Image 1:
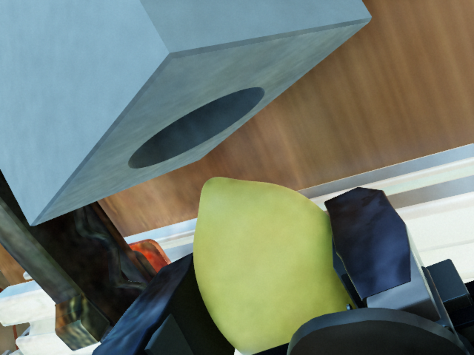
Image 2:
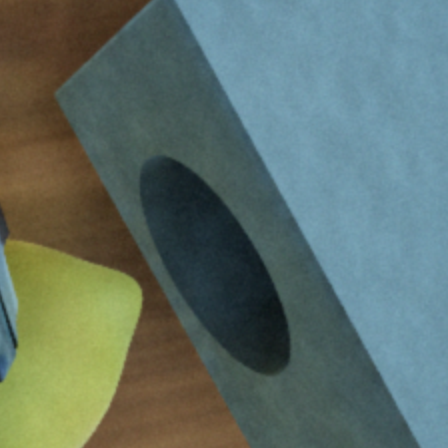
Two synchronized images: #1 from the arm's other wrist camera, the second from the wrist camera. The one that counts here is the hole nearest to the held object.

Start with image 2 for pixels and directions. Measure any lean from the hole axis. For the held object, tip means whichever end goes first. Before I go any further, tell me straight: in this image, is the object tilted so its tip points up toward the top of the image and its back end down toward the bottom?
No
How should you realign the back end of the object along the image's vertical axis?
Tilt it down
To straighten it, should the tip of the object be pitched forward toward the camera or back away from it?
The tip should be pitched back away from the camera.
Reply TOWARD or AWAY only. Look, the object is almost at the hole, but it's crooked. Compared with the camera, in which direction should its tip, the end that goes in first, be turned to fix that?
AWAY
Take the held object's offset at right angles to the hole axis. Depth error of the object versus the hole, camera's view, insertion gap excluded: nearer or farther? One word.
nearer
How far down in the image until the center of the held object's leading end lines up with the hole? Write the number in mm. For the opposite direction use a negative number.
3
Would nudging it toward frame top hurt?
Yes
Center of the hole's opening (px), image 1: (198, 129)
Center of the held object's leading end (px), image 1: (208, 180)
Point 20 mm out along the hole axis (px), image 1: (236, 197)
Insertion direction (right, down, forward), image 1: [-0.49, -0.87, 0.08]
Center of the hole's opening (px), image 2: (210, 267)
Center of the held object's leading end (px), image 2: (139, 286)
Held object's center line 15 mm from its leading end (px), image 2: (51, 331)
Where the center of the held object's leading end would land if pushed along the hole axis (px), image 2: (206, 247)
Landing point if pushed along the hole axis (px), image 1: (184, 138)
